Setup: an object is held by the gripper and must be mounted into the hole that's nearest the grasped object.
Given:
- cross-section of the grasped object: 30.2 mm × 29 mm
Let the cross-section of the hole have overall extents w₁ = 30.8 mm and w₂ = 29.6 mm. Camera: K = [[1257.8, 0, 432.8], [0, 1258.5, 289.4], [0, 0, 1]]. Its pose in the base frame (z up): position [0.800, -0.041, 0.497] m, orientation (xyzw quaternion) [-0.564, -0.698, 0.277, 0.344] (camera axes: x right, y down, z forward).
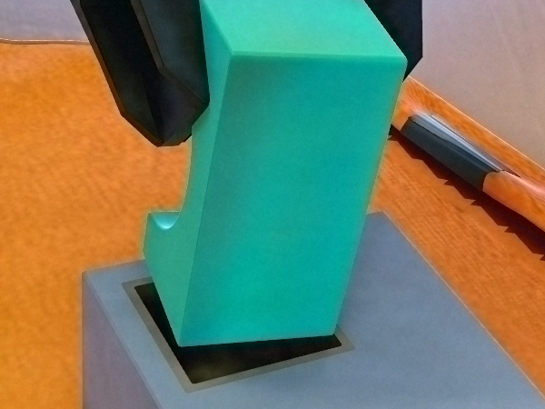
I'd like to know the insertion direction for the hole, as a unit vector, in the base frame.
[0.00, 0.00, -1.00]
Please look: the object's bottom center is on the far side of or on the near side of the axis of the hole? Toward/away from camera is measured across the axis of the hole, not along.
far side
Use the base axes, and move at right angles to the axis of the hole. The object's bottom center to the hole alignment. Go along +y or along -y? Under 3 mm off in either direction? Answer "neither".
neither
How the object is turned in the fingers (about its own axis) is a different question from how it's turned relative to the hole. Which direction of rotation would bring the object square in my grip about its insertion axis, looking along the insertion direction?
Counterclockwise
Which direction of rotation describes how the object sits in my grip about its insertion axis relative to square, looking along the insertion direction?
Clockwise
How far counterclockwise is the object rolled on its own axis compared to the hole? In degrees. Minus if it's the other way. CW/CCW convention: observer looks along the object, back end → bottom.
-7.7
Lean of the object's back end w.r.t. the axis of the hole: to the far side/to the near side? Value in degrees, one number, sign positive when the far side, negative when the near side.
+1.1
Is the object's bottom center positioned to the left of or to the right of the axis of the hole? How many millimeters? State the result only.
0.6 mm left
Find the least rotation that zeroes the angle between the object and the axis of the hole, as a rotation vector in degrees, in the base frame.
[5, 2, 0]
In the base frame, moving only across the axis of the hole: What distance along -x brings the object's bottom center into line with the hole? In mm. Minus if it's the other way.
-1.8
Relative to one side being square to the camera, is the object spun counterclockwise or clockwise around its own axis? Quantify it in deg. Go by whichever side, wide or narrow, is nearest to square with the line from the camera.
23.6 deg counterclockwise
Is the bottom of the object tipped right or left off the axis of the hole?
left
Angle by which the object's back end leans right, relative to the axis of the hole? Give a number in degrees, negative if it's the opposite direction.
+5.1
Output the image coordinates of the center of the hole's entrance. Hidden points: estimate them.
(237, 315)
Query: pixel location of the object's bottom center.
(236, 294)
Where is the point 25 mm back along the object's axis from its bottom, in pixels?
(258, 187)
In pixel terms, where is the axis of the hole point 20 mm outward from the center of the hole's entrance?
(245, 233)
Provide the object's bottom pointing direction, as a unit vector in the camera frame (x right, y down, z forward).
[-0.25, 0.78, 0.58]
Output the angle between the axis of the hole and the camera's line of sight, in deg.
49.9
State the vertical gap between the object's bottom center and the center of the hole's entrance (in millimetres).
3.9
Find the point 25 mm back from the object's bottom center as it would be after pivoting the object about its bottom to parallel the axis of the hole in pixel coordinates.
(246, 187)
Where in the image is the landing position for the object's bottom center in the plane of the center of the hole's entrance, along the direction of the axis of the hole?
(235, 309)
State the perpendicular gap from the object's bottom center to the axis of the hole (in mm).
2.0
